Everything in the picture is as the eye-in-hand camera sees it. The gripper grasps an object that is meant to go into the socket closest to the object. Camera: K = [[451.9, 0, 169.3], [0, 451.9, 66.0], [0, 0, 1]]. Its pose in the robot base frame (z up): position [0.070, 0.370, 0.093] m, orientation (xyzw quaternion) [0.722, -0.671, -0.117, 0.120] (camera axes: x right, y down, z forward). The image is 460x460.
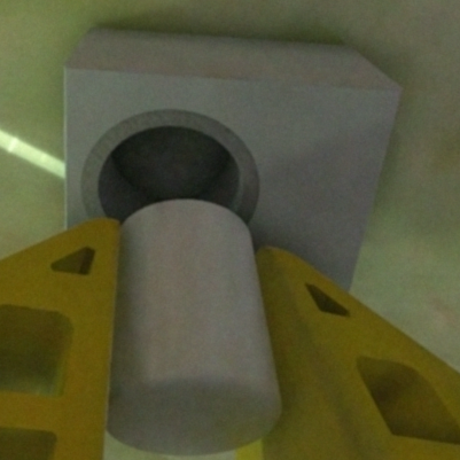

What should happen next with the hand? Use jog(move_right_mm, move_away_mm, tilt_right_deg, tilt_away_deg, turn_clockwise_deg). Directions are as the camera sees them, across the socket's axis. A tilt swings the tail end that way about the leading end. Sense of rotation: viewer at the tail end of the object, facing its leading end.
jog(-2.2, -9.4, -1, -13, 0)

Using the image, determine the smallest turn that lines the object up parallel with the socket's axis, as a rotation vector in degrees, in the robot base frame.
[-2, 13, 0]

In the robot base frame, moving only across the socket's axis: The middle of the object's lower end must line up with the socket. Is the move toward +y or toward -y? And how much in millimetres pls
3.0 mm +y

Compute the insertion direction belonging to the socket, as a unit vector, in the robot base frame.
[0.00, 0.00, -1.00]

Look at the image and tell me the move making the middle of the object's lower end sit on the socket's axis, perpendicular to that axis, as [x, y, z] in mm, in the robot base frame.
[9.2, 3.0, 0.0]

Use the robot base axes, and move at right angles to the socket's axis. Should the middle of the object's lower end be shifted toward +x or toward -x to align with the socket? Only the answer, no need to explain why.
+x

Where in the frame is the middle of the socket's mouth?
(170, 190)

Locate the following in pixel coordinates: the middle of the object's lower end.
(182, 246)

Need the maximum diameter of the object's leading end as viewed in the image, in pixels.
136

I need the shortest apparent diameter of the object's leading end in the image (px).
86

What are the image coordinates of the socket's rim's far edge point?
(170, 249)

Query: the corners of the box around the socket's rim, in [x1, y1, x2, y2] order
[97, 125, 242, 249]

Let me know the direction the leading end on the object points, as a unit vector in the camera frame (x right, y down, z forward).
[-0.01, -0.53, 0.85]

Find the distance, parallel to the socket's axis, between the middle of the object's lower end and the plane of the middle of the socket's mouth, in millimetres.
3.1 mm

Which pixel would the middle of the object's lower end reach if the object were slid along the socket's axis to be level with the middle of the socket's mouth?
(182, 234)

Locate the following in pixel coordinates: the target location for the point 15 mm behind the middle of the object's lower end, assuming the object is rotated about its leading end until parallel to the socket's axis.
(184, 319)
